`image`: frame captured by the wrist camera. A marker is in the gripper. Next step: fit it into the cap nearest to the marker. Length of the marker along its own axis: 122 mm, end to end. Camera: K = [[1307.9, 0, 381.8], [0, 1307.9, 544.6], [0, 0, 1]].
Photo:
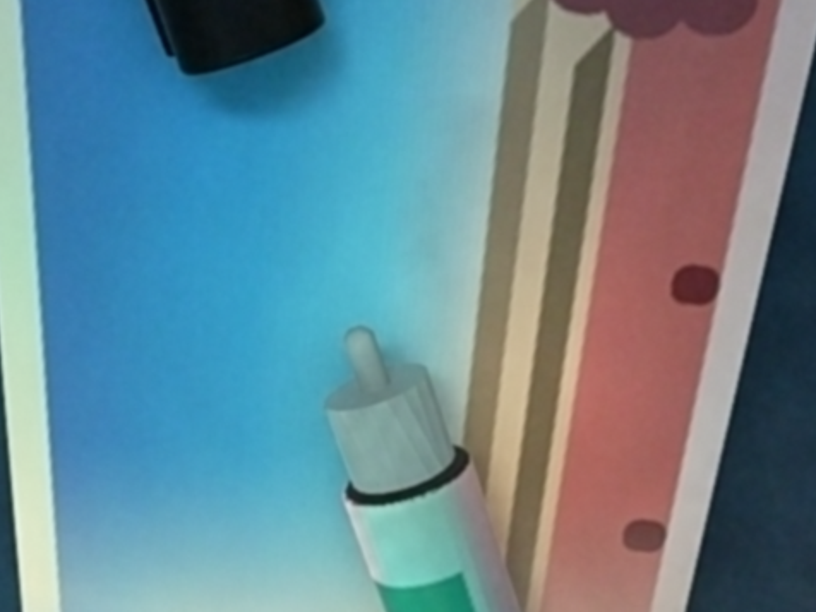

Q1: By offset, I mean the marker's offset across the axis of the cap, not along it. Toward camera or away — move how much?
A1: 6.4 mm away from the camera.

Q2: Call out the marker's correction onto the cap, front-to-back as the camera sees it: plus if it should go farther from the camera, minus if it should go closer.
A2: +6.4 mm

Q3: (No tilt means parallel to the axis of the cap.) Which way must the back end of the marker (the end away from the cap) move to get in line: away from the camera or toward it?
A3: Away from the camera

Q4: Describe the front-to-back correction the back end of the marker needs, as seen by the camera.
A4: Leaning away from the camera
